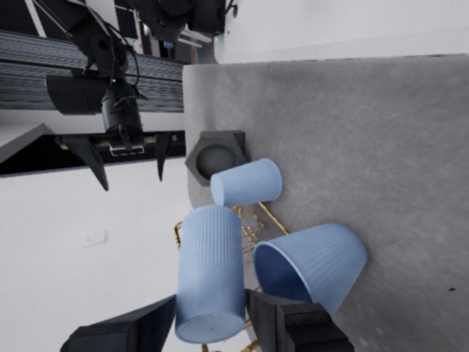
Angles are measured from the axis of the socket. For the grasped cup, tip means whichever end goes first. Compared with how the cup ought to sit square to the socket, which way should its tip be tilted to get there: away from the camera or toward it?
Toward it
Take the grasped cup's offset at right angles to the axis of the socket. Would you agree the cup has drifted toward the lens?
No
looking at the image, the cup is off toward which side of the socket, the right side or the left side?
the left side
